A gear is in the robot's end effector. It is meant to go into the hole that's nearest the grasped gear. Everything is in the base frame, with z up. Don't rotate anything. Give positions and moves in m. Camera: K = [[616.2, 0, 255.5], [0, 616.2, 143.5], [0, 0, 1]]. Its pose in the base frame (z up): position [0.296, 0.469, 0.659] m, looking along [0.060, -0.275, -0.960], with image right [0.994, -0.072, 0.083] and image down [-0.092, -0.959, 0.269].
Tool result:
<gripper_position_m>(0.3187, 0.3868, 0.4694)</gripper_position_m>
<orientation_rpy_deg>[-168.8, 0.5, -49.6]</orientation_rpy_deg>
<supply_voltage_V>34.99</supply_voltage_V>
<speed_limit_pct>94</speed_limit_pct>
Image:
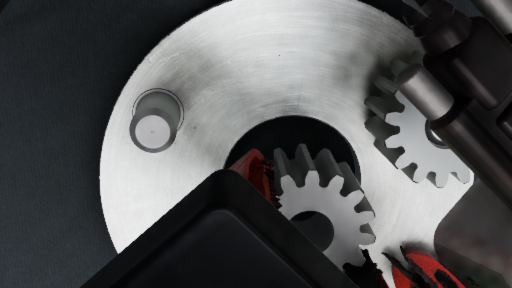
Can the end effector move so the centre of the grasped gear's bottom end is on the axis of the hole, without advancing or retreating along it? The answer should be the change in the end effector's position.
(-0.0011, 0.0027, 0.0000)
